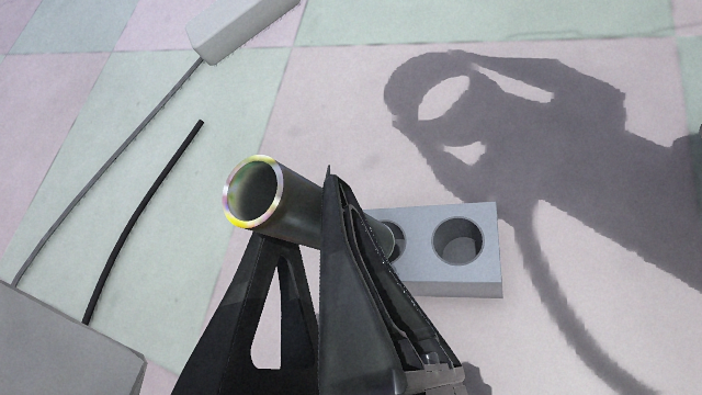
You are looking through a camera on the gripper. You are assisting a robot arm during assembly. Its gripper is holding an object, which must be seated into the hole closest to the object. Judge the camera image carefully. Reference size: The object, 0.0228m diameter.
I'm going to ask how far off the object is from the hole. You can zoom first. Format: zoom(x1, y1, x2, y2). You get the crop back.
zoom(270, 150, 430, 310)
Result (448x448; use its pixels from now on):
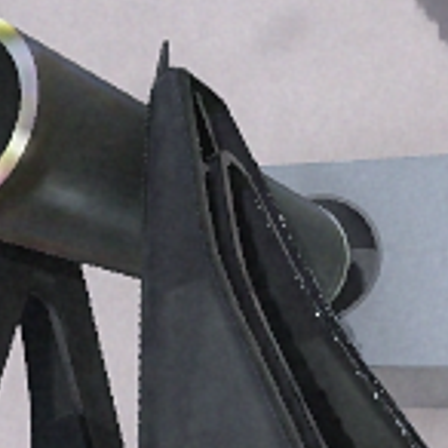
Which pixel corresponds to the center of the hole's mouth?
(315,257)
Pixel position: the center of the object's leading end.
(291,259)
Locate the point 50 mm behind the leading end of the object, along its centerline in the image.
(166,205)
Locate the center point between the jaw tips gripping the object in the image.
(99,129)
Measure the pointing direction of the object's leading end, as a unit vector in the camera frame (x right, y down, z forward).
[0.42, 0.26, 0.87]
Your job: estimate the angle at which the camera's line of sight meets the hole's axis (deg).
24 degrees
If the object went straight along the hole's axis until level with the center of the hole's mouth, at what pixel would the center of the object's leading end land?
(301,269)
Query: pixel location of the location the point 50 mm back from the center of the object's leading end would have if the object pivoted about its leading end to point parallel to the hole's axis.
(189,161)
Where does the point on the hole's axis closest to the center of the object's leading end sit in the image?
(305,247)
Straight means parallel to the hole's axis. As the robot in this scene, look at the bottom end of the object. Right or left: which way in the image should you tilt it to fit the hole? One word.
left
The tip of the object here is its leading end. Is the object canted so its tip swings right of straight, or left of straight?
Right
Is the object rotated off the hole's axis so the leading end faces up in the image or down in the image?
up
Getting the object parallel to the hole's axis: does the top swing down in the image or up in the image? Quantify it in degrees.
up, 7 degrees
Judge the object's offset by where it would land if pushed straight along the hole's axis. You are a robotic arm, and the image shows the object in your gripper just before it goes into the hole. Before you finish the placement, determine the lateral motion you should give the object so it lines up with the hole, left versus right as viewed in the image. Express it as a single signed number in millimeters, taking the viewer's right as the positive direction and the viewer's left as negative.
+2.9 mm
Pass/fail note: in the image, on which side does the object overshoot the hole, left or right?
Left
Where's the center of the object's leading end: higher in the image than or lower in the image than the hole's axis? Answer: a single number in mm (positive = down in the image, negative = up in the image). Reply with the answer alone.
+2.1
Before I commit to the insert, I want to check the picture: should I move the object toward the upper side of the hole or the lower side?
Move it toward the upper side in the picture.
